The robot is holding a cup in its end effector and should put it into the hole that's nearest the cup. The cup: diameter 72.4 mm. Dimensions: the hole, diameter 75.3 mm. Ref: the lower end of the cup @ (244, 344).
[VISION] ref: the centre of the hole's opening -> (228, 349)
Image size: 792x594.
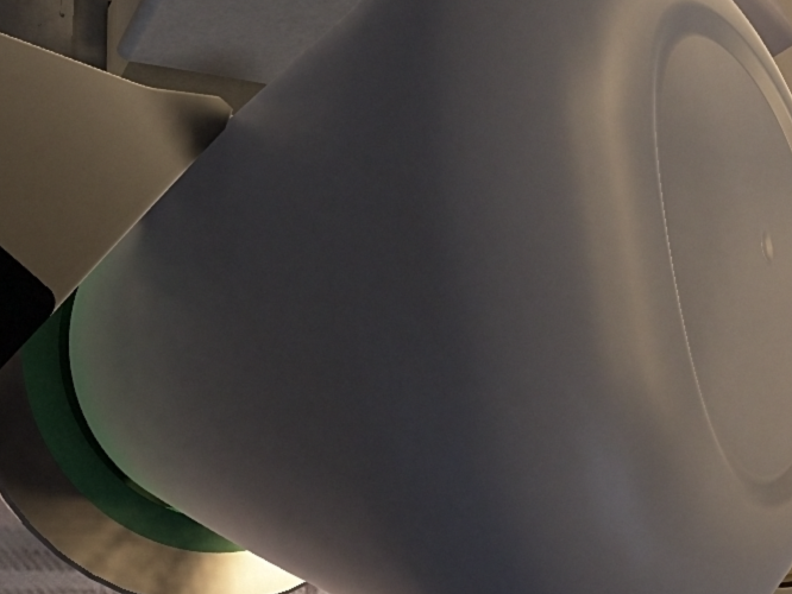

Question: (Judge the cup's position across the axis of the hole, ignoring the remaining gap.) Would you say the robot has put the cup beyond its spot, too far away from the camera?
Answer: No
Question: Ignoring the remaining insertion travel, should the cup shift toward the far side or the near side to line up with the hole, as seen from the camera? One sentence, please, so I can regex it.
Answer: It should shift toward the far side.
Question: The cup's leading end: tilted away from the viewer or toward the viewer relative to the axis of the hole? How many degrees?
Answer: 5.3 degrees away
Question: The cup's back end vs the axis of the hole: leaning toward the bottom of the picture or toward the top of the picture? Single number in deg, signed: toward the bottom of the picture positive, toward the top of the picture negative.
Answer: 5.6
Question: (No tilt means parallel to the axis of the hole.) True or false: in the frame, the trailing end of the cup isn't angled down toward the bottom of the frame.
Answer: False
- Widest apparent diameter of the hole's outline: 332 px
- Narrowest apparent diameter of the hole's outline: 301 px
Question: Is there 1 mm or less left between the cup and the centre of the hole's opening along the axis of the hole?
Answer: No
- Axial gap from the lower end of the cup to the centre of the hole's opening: 9.5 mm
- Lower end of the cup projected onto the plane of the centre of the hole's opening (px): (225, 351)
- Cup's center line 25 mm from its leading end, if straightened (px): (307, 320)
